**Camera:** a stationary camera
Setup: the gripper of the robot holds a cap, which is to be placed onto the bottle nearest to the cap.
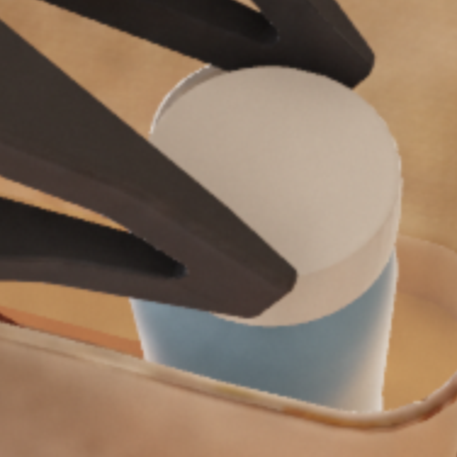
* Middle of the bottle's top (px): [253, 135]
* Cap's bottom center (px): [271, 217]
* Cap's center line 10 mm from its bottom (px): [271, 182]
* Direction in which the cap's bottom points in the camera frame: [-0.02, 0.50, 0.87]
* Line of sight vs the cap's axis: 34°
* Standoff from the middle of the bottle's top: 1.0 mm
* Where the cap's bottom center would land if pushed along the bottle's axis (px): [272, 221]
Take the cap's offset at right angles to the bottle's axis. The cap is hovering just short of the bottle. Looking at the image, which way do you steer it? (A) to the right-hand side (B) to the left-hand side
B
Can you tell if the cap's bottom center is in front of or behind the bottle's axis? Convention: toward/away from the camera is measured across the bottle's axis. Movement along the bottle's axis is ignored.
In front
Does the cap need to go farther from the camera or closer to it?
Farther from the camera, by 17.3 mm.
